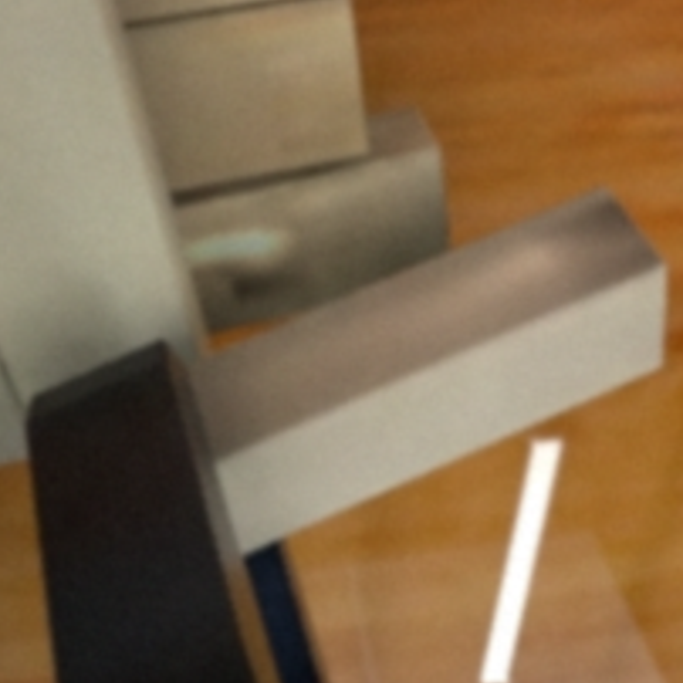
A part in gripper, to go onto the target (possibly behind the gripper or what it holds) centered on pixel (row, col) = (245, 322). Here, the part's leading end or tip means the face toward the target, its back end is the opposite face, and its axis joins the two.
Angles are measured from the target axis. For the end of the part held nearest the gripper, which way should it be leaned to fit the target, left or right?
left
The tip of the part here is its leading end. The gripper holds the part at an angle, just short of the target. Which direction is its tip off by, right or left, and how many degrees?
Left, 6 degrees
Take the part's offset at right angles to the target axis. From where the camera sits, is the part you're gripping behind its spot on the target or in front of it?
Behind
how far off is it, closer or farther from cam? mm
farther, 4 mm
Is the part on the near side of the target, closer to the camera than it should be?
No
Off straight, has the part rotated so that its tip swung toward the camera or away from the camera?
Toward the camera
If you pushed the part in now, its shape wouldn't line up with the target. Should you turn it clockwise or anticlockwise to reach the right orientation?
Turn it clockwise.
